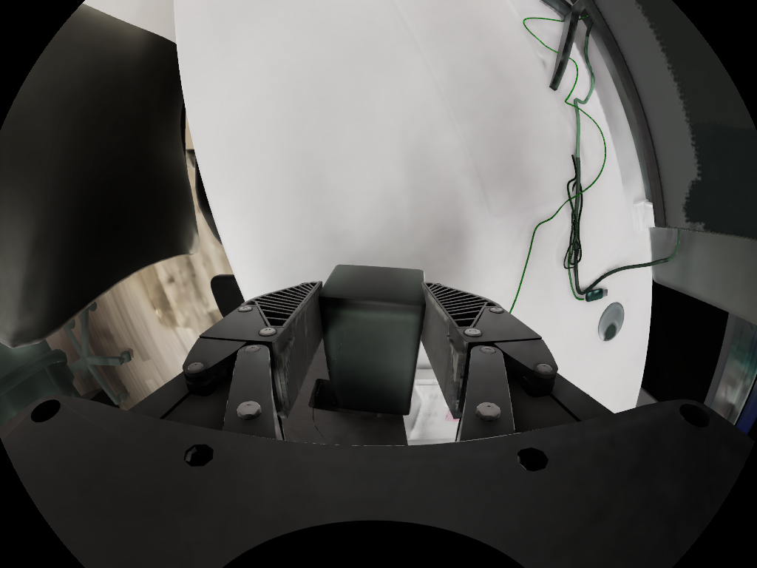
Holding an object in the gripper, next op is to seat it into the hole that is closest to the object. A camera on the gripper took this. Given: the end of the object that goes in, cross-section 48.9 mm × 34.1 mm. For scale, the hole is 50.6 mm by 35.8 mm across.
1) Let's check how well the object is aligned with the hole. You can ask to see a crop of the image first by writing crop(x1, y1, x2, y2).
crop(250, 230, 470, 450)
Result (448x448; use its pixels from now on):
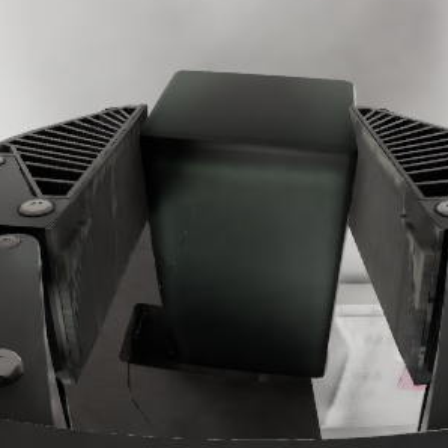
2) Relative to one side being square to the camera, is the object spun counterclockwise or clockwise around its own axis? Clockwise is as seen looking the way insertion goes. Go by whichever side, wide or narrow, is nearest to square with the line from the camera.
Clockwise
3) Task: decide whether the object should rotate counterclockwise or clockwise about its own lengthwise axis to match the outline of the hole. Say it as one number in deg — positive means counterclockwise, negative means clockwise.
7
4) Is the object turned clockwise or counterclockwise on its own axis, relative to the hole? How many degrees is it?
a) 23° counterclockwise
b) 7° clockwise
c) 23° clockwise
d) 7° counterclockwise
b
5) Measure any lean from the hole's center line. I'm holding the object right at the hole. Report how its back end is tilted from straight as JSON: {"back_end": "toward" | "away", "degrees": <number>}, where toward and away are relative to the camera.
{"back_end": "toward", "degrees": 18}
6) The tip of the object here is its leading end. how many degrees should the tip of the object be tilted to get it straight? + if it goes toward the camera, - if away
+18°
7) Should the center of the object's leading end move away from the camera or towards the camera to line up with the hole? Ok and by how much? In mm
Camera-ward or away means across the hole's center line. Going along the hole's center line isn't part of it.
Away, 2 mm
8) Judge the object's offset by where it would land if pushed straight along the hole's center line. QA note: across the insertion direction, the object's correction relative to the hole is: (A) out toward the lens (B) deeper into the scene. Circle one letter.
B
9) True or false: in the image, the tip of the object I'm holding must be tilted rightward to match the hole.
False
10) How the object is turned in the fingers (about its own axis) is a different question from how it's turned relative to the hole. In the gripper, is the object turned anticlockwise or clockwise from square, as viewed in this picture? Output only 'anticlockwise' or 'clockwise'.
clockwise
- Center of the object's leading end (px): (255, 333)
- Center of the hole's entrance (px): (199, 341)
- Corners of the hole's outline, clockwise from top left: (134, 301), (269, 321), (275, 383), (117, 361)
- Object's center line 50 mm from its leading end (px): (255, 223)
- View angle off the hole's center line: 53°
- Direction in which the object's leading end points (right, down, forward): [-0.01, 0.86, 0.52]
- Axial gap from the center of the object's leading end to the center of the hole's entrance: 9 mm
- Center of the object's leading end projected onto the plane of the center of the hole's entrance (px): (250, 354)
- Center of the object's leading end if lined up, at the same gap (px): (203, 319)
